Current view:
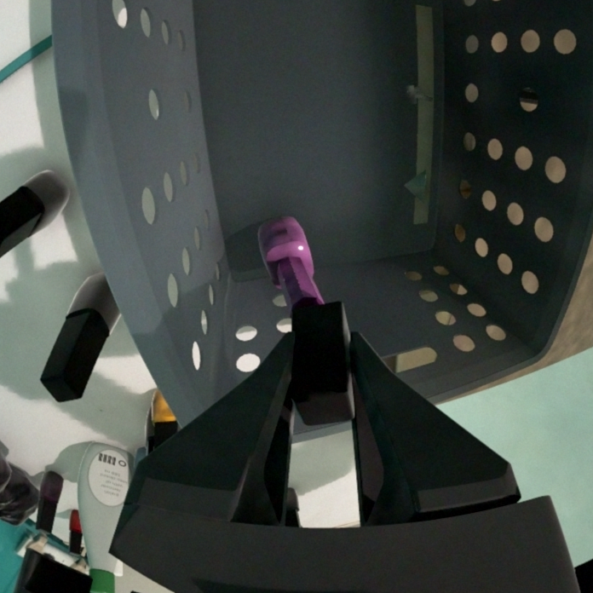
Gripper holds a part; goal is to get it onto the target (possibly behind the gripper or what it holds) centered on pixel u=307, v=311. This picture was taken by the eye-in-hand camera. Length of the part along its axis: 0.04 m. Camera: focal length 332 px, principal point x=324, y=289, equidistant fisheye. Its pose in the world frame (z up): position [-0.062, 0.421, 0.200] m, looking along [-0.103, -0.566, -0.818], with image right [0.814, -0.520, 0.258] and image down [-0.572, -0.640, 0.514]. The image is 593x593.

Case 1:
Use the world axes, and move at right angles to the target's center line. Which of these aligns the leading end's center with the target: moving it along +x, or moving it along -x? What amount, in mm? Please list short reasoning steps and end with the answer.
Move right ≈ -3.0 mm, along [0.96, -0.28, 0.00]
Move farther from the camera ≈ -0.6 mm, along [-0.28, -0.96, 0.00]
x: -3.0 × 0.96 + -0.6 × -0.28 = -2.7 mm
=> 2.7 mm -x

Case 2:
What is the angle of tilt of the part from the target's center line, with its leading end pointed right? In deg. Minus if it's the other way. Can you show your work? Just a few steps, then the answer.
Leading end at x=321, y=324
30 mm back along its center line: x=323, y=385
If it were straight, that would be at x=345, y=381
The difference has a component of 22.2 px left
At about 3.15 px/mm, that's 22.2 / 3.15 = 7.0 mm
Its tail end leans asin(7.0 / 30) = 13° that way, so its leading end points right
=> 13

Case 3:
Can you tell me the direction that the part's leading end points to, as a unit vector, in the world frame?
[0.22, -0.10, -0.97]

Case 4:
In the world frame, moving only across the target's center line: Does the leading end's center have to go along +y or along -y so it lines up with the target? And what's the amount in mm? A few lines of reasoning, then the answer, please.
Move right ≈ -3.0 mm, along [0.96, -0.28, 0.00]
Move farther from the camera ≈ -0.6 mm, along [-0.28, -0.96, 0.00]
y: -3.0 × -0.28 + -0.6 × -0.96 = 1.4 mm
=> 1.4 mm +y

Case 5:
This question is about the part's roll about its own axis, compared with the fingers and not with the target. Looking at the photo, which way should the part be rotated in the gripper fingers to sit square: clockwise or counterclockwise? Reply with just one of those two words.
clockwise

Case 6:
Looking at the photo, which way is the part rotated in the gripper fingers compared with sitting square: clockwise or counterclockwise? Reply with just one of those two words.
counterclockwise

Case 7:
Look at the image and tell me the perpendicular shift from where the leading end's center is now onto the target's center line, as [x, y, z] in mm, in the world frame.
[-2.8, 1.4, 0.0]

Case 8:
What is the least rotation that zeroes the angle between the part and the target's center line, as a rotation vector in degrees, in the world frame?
[6, 12, 0]
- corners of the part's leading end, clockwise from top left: x=290, y=309, x=342, y=300, x=350, y=338, x=302, y=346
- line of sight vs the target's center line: 37°
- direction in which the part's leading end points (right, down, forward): [-0.02, -0.56, 0.83]
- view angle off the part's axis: 40°
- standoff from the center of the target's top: 10.2 mm
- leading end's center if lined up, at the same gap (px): x=313, y=326
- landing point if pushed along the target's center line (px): x=315, y=310
